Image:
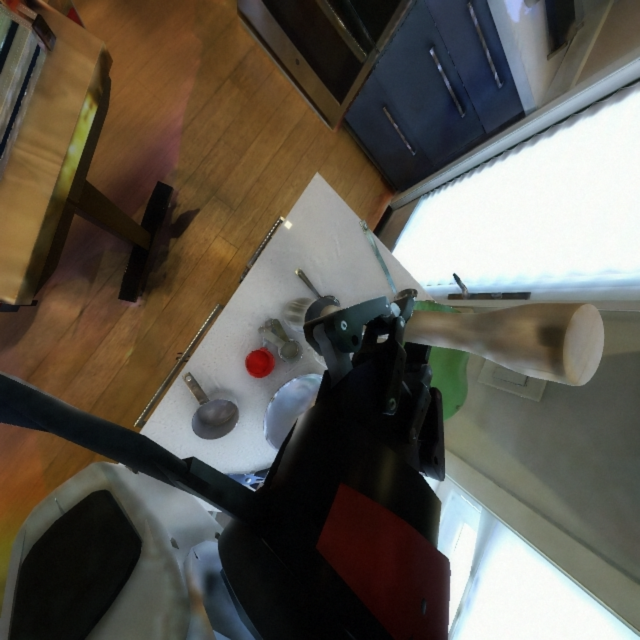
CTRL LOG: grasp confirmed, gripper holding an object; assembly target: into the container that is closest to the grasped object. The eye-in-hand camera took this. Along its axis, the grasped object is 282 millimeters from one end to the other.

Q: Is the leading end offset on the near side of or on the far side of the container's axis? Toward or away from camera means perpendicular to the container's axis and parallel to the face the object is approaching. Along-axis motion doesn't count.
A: far side

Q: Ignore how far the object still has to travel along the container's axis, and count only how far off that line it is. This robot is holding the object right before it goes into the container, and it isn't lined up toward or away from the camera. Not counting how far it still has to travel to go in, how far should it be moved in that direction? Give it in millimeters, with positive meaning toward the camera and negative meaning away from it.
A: +7.5 mm

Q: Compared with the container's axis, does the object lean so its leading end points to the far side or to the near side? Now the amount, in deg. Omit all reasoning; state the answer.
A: far side, 6°

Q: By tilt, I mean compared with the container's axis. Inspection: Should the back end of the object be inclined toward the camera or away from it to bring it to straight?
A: The back end should be inclined 6° away from the camera.

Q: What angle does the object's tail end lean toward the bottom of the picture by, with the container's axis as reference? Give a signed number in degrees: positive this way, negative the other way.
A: -1

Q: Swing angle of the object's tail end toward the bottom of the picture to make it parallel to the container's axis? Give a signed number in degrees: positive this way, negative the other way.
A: 1
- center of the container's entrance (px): (325, 320)
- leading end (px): (330, 316)
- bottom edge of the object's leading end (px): (328, 328)
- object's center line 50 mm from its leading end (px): (343, 318)
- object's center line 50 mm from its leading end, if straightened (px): (345, 319)
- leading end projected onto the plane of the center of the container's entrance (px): (329, 316)
